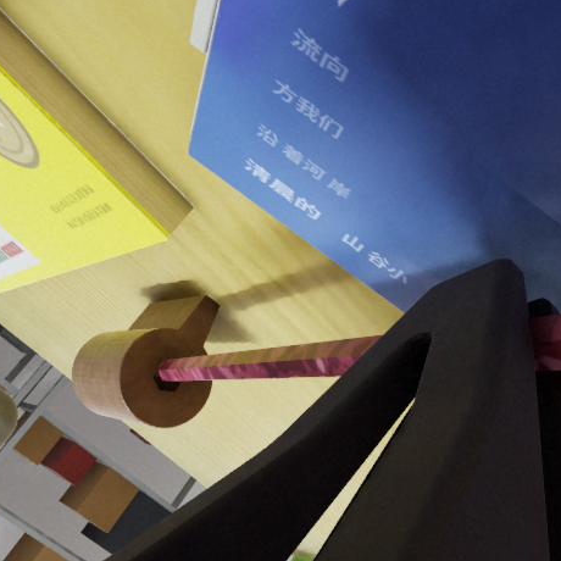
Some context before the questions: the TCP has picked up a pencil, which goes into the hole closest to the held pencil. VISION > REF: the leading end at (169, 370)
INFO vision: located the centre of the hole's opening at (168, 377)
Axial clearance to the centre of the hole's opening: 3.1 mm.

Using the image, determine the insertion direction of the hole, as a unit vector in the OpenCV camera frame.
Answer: [-0.57, 0.03, 0.82]
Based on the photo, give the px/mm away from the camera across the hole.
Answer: 3.1
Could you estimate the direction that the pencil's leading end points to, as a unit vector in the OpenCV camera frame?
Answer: [-0.47, 0.07, 0.88]
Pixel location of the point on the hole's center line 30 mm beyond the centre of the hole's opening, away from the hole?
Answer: (211, 381)
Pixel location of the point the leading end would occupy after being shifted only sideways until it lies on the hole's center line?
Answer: (172, 378)
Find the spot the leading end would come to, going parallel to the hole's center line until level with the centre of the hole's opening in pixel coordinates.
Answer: (165, 370)
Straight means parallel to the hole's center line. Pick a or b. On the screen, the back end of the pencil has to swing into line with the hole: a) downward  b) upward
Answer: a
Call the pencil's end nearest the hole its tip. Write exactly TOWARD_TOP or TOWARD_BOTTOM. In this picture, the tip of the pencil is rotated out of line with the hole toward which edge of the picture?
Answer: TOWARD_BOTTOM
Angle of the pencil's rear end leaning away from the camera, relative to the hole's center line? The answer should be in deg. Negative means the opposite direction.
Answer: -7
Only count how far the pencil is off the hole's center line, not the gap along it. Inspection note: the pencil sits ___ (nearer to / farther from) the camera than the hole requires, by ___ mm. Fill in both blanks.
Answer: Nearer to, 1 mm
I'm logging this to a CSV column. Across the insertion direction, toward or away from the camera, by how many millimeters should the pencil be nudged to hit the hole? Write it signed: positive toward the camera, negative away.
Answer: -1
